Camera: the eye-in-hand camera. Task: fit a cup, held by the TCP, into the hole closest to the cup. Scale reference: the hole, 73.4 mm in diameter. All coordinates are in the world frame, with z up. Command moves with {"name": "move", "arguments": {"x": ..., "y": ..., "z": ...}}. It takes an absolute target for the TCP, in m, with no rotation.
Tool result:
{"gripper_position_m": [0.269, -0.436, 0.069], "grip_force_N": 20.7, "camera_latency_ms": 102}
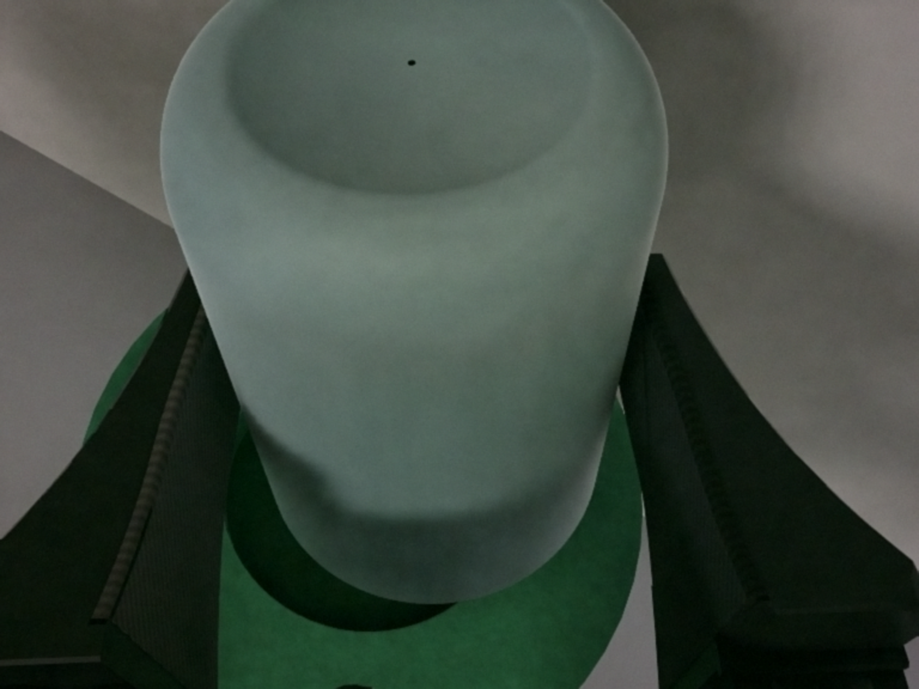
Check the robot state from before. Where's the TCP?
[0.269, -0.436, 0.069]
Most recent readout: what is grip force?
20.7 N
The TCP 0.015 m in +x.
{"name": "move", "arguments": {"x": 0.284, "y": -0.436, "z": 0.069}}
